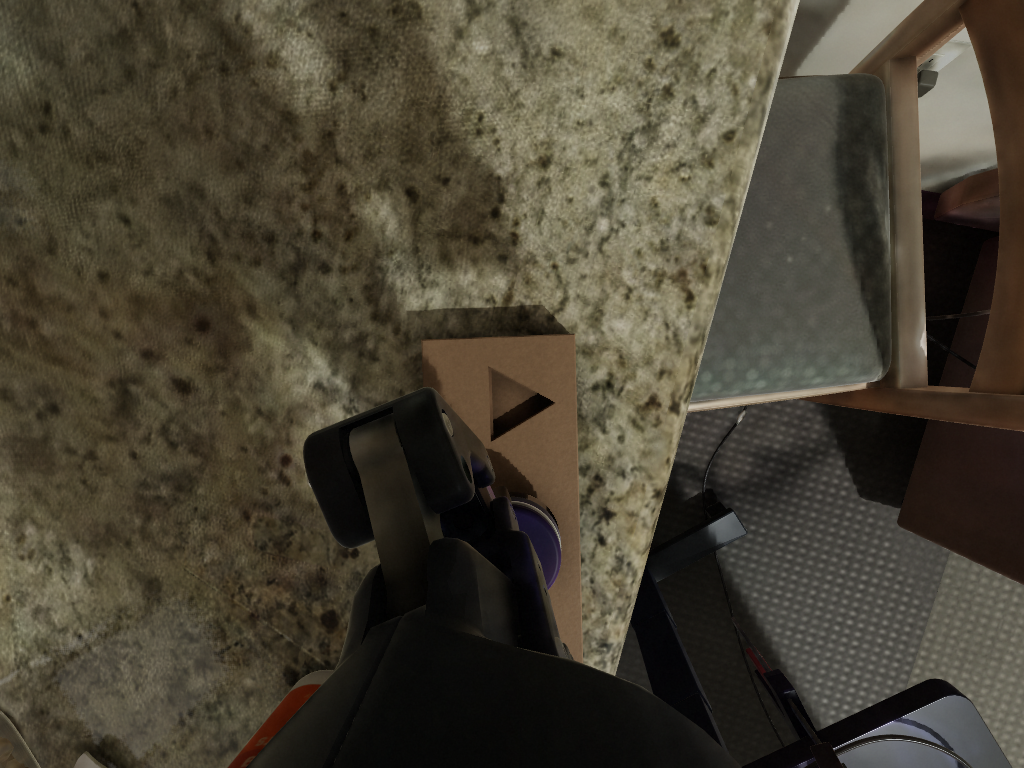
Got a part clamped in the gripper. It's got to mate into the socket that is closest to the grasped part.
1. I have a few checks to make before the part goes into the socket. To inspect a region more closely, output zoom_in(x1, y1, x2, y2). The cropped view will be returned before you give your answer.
zoom_in(430, 420, 610, 600)
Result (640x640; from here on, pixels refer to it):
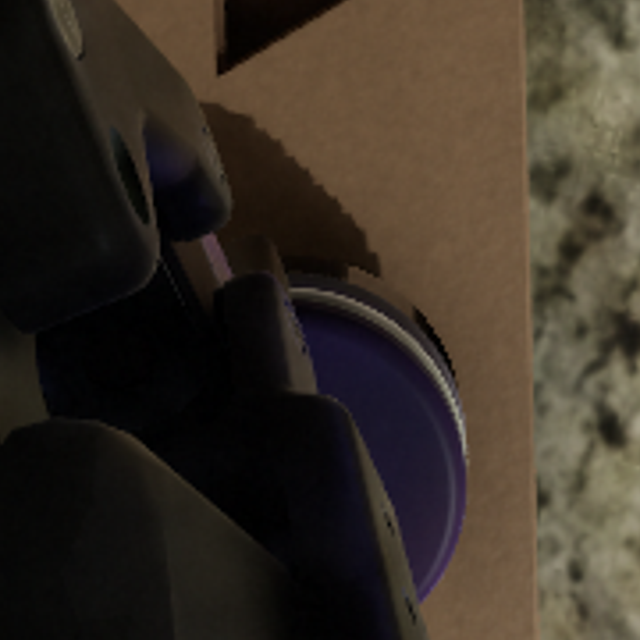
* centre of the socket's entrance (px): [303, 410]
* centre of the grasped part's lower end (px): [299, 435]
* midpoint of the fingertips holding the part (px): [262, 455]
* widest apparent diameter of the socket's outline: 314 px
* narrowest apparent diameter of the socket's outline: 298 px
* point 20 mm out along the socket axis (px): [286, 478]
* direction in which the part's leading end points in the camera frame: [0.10, -0.03, 0.99]
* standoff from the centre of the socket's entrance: 14.2 mm
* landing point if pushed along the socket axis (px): [310, 389]
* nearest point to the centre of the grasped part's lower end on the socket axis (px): [292, 457]
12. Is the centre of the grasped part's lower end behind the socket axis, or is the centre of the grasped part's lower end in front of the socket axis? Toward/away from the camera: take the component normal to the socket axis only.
in front
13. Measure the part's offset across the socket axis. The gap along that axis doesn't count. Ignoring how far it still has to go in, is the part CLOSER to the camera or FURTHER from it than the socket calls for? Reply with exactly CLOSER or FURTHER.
CLOSER
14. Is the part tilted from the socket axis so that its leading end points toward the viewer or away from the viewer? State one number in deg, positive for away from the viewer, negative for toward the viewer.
0.9
